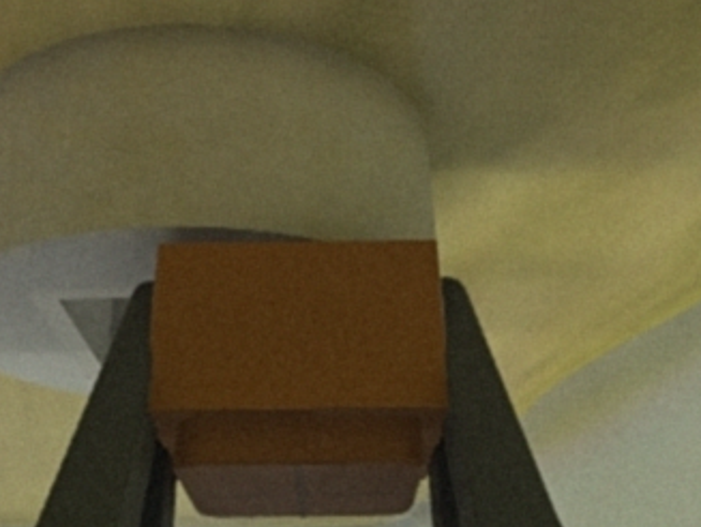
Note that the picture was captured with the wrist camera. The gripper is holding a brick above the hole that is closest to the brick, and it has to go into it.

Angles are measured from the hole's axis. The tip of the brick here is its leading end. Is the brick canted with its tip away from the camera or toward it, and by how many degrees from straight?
Tip away from the camera, 2°

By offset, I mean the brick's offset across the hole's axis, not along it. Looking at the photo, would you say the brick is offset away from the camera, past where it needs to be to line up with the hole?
No

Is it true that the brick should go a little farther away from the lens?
Yes

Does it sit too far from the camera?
No.

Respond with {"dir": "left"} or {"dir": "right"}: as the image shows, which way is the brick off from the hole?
{"dir": "right"}

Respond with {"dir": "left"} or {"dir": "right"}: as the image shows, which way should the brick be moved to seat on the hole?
{"dir": "left"}
